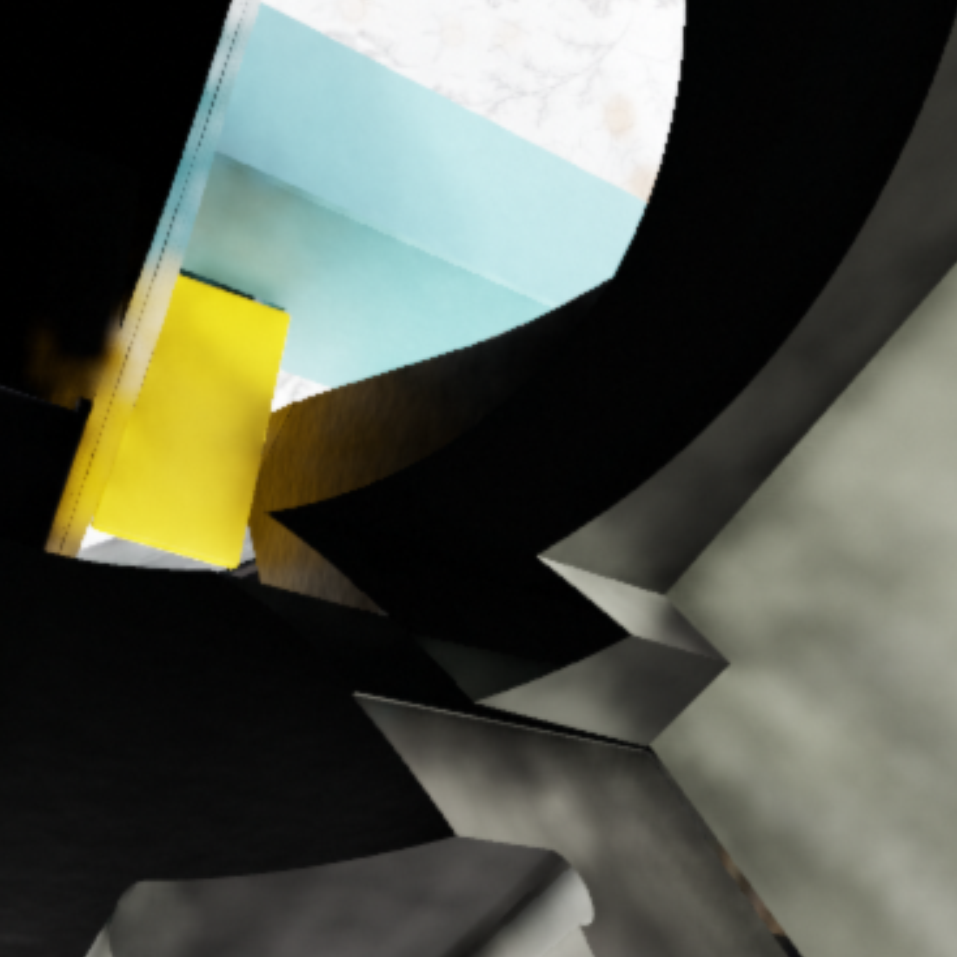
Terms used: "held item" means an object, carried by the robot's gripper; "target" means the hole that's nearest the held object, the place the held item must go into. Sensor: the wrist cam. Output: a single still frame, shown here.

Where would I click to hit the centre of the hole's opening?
[212, 308]
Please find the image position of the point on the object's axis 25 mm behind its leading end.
[191, 416]
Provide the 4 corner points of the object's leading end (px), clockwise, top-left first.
[175, 271], [292, 312], [256, 346], [159, 313]
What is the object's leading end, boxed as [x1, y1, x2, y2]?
[159, 271, 292, 346]
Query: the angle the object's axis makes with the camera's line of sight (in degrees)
66
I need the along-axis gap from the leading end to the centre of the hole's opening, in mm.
2.6
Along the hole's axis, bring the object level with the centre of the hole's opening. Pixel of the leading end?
[223, 303]
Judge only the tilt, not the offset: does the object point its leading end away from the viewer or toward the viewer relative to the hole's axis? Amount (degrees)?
2° toward
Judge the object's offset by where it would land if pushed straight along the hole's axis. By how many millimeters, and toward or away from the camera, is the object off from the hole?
4.1 mm toward the camera.
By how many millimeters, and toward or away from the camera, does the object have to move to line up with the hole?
4.1 mm away from the camera.
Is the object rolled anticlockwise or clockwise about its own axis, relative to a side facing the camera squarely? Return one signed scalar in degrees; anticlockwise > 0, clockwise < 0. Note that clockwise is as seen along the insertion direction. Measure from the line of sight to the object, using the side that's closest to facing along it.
-8
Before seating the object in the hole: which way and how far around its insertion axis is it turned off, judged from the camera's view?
counterclockwise 4°
